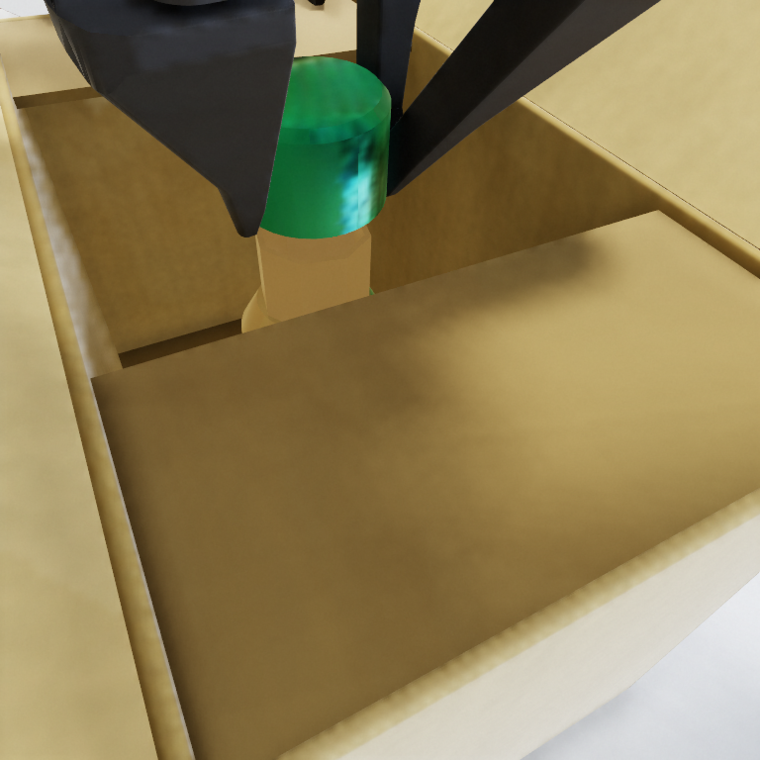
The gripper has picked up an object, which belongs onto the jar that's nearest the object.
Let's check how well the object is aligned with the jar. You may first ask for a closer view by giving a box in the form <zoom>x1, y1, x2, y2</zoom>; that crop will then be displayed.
<zoom>180, 0, 470, 290</zoom>
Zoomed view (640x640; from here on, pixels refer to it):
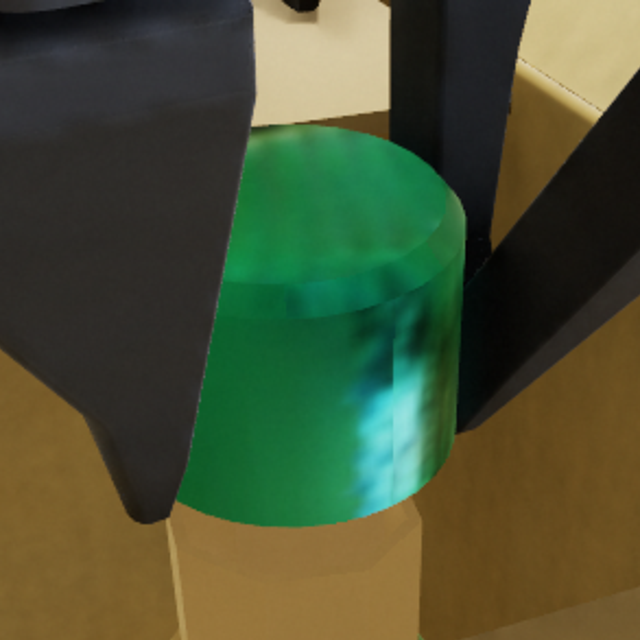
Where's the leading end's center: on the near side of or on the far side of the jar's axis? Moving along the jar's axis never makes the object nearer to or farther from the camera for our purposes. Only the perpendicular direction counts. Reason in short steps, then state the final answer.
Leading end at [295, 425], jar at [292, 505]
Gap along the axis ≈ 7.6 mm
Pushed straight on, it lands at [297, 492]
Its miss has a component of 13.5 px to the far side
Scale that way ≈ 5.47 px/mm
Offset = 13.5 / 5.47 = 2.5 mm
So: Far side
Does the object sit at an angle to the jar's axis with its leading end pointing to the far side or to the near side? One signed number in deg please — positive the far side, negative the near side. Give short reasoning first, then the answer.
If it were straight, the object would be seen about 60° from end-on
It's seen about 55° from end-on
Its back end leans 60 - 55 = 5° to the near side, so its leading end points to the far side
So: 5
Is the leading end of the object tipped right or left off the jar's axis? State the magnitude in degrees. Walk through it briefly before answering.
Leading end at [295, 425]
20 mm back along its center line: [279, 231]
If it were straight, that would be at [287, 221]
The difference has a component of 8.1 px left
At about 11.42 px/mm, that's 8.1 / 11.42 = 0.7 mm
Its back end leans asin(0.7 / 20) = 2° that way, so its leading end points right
So: 2° right
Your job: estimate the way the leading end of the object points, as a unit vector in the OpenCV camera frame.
[-0.02, 0.61, 0.79]
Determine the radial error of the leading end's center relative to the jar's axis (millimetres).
2.5
